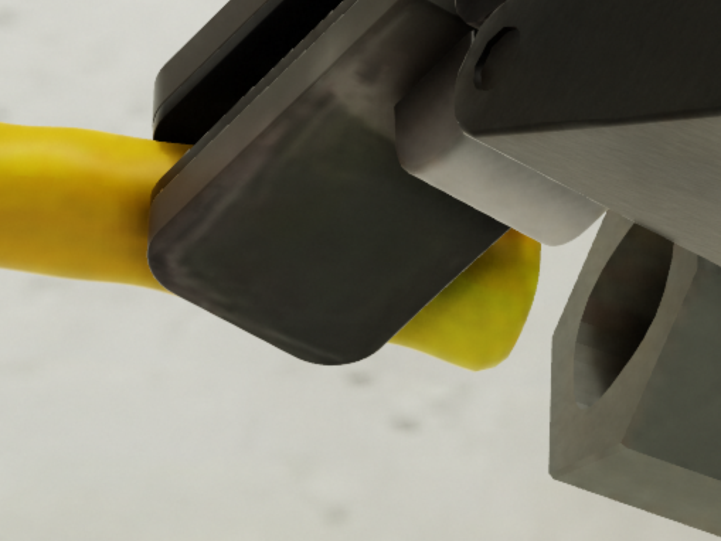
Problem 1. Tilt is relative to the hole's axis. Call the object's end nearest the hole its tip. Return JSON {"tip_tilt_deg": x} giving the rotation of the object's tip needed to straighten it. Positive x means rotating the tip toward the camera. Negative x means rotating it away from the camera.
{"tip_tilt_deg": -5}
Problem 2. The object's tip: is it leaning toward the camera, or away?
toward
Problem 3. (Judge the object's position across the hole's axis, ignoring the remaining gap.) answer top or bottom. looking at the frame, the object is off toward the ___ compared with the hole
bottom
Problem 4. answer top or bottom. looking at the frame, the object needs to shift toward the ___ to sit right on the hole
top
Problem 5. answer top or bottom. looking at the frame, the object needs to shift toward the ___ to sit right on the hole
top
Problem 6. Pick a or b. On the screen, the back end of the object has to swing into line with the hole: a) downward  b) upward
b
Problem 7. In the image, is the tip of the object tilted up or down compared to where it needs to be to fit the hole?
up
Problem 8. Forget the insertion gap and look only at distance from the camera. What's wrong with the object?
Too close to the camera.
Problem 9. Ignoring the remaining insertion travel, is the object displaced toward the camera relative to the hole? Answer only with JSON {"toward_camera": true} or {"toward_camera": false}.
{"toward_camera": true}
